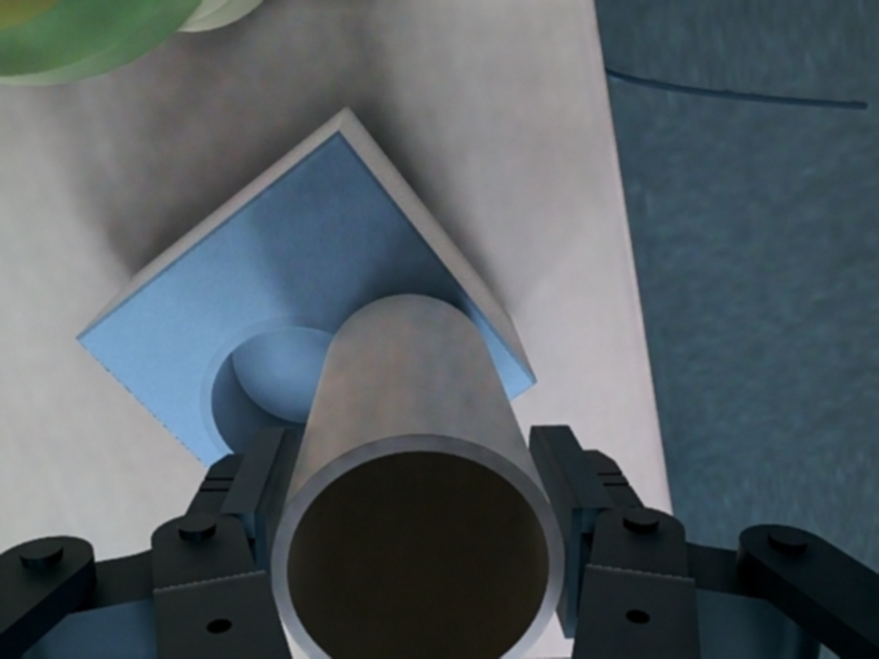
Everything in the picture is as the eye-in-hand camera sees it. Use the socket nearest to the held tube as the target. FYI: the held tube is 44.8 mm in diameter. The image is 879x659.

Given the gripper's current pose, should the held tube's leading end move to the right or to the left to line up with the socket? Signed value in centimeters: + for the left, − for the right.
2.91
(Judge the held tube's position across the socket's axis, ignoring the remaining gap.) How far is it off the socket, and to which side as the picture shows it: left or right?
29.1 mm to the right
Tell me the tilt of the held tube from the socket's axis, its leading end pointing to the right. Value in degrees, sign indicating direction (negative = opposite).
1
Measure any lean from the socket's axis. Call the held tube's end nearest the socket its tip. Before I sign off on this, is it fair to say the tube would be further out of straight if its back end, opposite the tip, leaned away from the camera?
No
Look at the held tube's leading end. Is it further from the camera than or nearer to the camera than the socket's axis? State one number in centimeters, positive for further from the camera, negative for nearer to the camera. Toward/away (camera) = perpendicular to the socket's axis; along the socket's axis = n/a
-1.36
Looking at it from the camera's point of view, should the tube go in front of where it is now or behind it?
behind
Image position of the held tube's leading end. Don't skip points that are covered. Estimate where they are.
(408, 376)
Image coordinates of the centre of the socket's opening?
(297, 405)
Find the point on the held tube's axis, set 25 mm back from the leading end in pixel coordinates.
(410, 408)
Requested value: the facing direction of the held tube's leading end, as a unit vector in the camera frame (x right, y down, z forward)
[-0.05, -0.25, 0.97]
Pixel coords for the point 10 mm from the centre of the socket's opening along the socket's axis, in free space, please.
(293, 423)
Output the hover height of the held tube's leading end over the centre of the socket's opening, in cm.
0.50 cm
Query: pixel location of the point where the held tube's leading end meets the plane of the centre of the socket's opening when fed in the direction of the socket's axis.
(408, 368)
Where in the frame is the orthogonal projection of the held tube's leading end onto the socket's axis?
(295, 414)
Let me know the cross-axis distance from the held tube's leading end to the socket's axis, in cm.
3.21 cm
